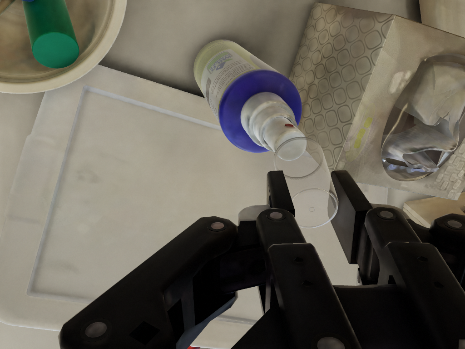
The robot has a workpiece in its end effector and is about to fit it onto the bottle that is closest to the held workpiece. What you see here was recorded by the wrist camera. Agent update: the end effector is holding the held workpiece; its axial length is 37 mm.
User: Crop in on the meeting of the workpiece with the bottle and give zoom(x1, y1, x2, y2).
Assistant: zoom(250, 110, 380, 240)
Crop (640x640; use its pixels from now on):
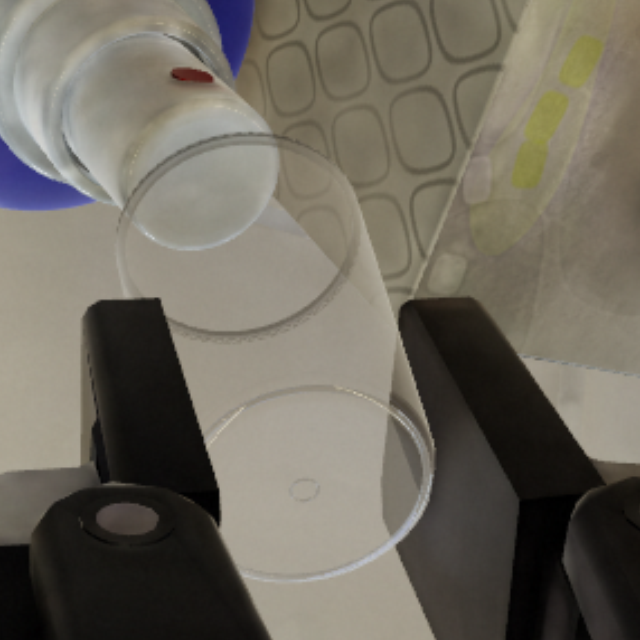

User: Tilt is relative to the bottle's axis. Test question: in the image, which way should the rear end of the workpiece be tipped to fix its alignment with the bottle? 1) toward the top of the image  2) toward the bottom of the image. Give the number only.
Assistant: 1

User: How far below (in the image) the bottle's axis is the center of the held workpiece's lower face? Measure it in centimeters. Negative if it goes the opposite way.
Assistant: 0.30

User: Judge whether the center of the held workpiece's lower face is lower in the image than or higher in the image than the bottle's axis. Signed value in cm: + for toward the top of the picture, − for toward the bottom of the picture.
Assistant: -0.30

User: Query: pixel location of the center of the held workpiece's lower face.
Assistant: (237, 238)

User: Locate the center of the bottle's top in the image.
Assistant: (203, 178)

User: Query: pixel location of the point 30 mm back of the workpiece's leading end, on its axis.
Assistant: (290, 436)

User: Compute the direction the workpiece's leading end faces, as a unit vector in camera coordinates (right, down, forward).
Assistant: [-0.01, -0.57, 0.82]

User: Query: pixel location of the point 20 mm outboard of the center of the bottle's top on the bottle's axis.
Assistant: (278, 260)

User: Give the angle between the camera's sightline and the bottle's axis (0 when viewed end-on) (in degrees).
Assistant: 29°

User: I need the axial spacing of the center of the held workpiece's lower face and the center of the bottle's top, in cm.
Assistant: 0.82 cm

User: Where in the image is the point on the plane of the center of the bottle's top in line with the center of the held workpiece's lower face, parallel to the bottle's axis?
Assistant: (208, 206)
